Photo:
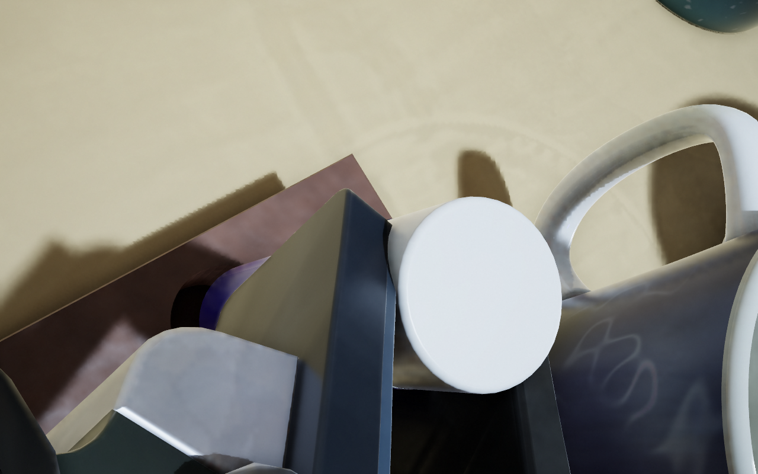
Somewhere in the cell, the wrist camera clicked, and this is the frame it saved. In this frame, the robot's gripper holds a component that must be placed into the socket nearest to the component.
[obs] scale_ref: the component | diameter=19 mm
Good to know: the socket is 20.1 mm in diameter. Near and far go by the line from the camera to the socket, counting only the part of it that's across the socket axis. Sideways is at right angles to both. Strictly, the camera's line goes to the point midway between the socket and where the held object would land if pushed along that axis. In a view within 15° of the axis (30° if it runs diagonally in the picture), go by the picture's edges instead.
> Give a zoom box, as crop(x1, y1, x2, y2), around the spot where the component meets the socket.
crop(170, 40, 600, 470)
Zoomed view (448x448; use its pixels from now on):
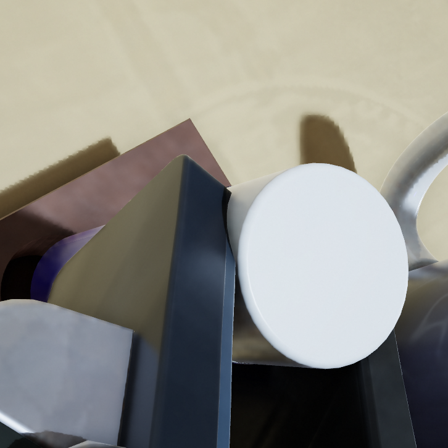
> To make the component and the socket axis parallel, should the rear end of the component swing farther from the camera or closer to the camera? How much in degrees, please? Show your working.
Leading end at (88, 292)
50 mm back along its center line: (239, 274)
If it were straight, that would be at (236, 204)
The difference has a component of 31.2 px closer to the camera
At about 7.75 px/mm, that's 31.2 / 7.75 = 4.0 mm
Its rear end leans asin(4.0 / 50) = 5° that way, so its leading end points farther from the camera
=> 5° farther
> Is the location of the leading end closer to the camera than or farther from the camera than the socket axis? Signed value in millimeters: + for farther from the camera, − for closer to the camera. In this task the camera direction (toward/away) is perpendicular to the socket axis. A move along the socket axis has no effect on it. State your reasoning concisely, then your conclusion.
Leading end at (88, 292), socket at (61, 293)
Gap along the axis ≈ 5.4 mm
Pushed straight in, it lands at (77, 298)
Its miss has a component of 10.7 px farther from the camera
Scale that way ≈ 5.79 px/mm
Offset = 10.7 / 5.79 = 1.8 mm
=> +1.8
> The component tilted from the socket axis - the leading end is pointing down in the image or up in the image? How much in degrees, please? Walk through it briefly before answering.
Leading end at (88, 292)
50 mm back along its center line: (239, 274)
If it were straight, that would be at (236, 204)
The difference has a component of 61.0 px down in the image
At about 9.17 px/mm, that's 61.0 / 9.17 = 6.7 mm
Its rear end leans asin(6.7 / 50) = 8° that way, so its leading end points up in the image
=> 8° up
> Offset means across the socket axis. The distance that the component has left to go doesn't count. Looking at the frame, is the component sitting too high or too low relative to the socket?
Too low
